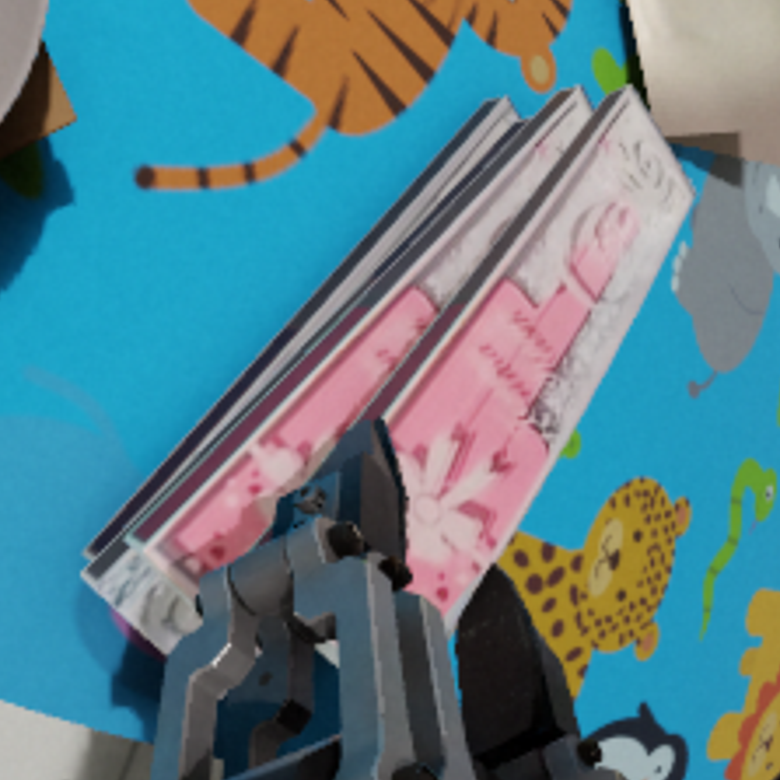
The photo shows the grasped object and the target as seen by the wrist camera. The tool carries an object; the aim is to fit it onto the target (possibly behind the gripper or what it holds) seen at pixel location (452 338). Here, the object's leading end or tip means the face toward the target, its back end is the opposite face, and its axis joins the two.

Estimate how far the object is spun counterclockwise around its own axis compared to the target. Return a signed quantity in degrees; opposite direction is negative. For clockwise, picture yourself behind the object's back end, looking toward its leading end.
-1

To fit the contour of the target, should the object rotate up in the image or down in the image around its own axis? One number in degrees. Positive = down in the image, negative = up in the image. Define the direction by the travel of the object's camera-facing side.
1

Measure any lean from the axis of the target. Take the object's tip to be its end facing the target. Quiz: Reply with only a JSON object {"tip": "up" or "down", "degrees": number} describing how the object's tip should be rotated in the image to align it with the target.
{"tip": "up", "degrees": 10}

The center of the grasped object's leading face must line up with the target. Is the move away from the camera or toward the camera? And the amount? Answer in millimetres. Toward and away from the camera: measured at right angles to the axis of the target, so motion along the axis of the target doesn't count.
Toward, 9.9 mm
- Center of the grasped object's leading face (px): [516, 339]
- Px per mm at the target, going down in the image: 3.5
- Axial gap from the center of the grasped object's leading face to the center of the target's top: 15.1 mm
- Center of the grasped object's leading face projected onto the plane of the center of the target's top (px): [477, 337]
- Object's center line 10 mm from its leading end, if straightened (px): [543, 340]
